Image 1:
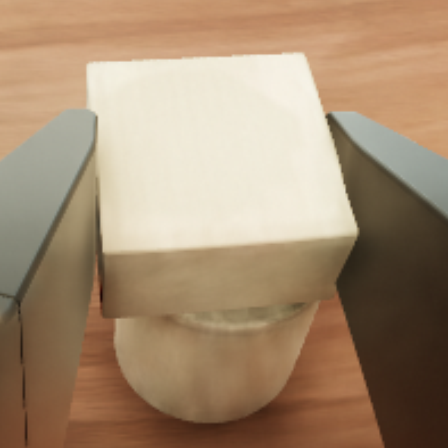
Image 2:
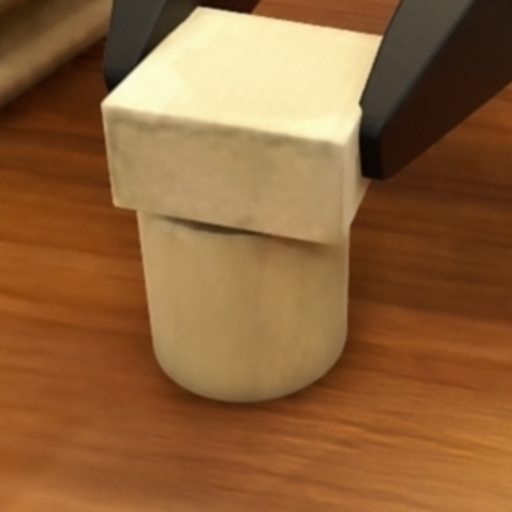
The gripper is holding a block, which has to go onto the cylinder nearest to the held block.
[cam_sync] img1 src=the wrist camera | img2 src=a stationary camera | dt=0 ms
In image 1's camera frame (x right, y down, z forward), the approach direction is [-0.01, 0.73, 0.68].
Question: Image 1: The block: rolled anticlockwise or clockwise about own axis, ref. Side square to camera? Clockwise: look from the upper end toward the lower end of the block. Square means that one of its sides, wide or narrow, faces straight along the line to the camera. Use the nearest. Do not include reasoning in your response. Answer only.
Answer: anticlockwise

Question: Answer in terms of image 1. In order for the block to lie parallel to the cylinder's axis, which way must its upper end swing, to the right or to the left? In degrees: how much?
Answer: 0°

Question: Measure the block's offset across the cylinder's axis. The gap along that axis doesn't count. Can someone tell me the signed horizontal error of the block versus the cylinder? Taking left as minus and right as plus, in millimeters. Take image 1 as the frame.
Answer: -3.7 mm

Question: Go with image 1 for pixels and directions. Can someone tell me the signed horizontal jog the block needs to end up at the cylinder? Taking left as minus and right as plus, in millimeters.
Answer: +3.7 mm

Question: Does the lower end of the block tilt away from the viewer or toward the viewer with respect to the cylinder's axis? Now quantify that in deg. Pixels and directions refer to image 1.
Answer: 1° away

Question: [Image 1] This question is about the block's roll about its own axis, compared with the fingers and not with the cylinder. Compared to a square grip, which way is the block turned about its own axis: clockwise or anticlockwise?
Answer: anticlockwise

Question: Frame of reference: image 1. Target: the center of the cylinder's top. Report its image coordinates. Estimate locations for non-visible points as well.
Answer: [229, 232]

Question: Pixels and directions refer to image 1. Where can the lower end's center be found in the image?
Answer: [204, 215]

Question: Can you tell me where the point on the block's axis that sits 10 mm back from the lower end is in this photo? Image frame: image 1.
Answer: [212, 167]

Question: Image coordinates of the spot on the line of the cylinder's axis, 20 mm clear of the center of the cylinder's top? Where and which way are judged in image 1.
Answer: [251, 129]

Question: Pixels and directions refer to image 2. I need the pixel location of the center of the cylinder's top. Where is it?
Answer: [244, 170]

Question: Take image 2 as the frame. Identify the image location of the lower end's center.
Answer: [264, 167]

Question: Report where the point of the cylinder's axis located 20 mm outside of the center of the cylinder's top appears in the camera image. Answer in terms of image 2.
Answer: [236, 36]

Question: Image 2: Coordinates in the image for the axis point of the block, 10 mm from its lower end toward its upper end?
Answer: [263, 101]

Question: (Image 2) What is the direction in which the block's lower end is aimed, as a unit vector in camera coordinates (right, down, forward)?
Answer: [-0.10, 0.81, 0.57]

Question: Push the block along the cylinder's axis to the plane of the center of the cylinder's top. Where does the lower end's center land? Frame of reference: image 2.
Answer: [265, 179]

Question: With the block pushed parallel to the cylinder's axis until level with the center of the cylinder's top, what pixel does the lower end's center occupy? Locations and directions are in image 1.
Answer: [202, 225]
